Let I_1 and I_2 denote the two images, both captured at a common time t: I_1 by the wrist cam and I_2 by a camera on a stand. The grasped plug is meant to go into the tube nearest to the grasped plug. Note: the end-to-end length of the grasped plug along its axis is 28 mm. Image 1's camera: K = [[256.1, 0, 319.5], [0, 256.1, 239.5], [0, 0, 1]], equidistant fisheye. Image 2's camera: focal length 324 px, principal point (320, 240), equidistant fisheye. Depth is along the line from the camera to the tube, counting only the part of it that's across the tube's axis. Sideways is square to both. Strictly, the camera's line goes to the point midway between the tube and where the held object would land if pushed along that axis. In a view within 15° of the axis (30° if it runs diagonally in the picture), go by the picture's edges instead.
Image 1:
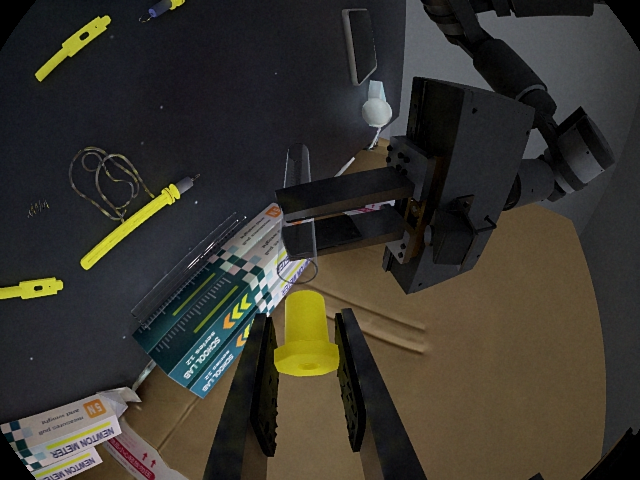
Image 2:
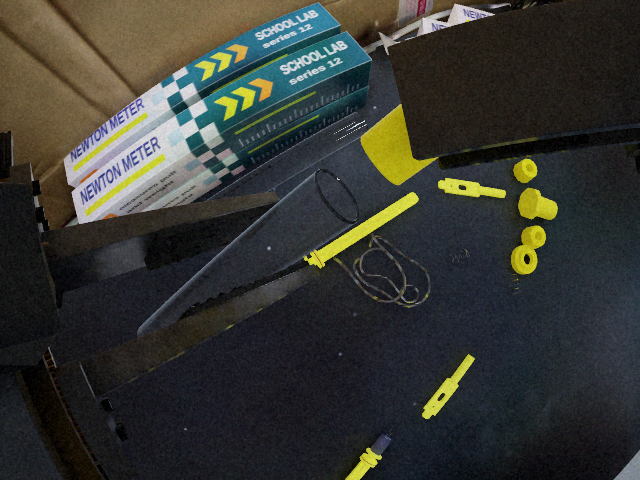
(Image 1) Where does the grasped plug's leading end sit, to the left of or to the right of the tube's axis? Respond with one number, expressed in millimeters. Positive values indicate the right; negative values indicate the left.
2.9
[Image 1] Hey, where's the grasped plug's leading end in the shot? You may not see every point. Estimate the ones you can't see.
(304, 301)
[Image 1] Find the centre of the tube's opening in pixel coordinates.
(297, 271)
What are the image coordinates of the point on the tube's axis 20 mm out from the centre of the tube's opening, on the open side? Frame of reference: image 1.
(297, 308)
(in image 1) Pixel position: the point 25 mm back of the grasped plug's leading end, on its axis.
(307, 357)
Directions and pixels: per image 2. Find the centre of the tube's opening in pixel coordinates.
(338, 195)
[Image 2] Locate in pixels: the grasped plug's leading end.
(380, 160)
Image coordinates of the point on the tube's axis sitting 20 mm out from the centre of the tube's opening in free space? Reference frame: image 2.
(394, 154)
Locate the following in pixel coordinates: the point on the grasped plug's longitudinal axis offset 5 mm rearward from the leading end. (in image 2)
(395, 149)
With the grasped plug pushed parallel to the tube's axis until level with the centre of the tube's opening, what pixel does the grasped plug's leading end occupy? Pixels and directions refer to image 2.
(333, 194)
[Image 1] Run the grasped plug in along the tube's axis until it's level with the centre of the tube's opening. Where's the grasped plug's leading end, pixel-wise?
(303, 271)
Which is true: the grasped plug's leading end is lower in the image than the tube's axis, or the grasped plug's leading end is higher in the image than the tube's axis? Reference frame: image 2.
higher
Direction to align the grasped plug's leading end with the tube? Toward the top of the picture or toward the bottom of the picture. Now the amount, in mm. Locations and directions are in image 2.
down, 0.9 mm
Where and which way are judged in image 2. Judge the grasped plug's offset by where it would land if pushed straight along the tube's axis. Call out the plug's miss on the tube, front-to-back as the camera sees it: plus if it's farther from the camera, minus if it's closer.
-2.8 mm
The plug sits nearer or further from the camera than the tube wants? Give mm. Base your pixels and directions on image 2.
Nearer, 2.8 mm.
